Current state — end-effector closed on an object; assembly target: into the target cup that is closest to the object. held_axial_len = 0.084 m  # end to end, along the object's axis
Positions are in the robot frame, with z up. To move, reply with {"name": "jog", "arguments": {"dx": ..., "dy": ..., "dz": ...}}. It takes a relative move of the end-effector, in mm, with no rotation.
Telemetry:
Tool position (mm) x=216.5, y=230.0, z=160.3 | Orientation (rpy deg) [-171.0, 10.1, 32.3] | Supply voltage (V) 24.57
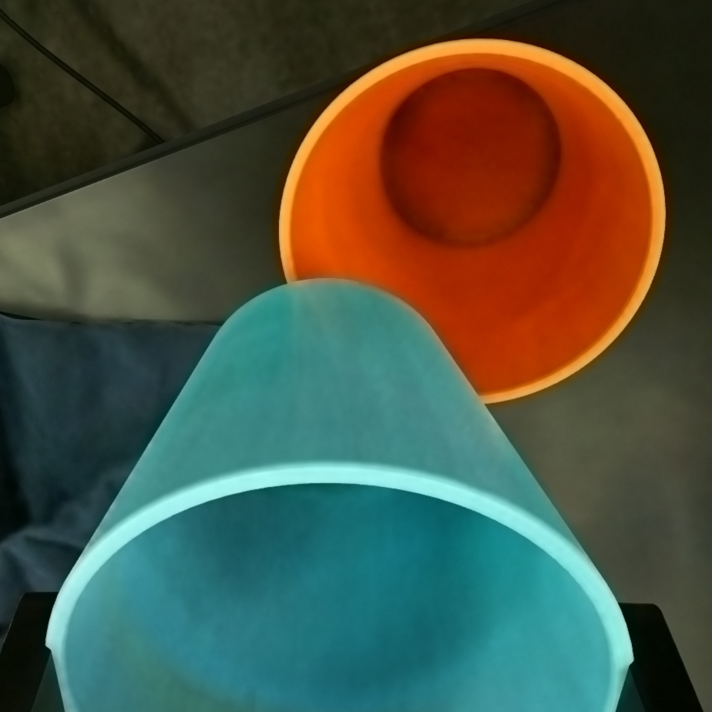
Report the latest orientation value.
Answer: [-171.0, 10.1, 32.3]
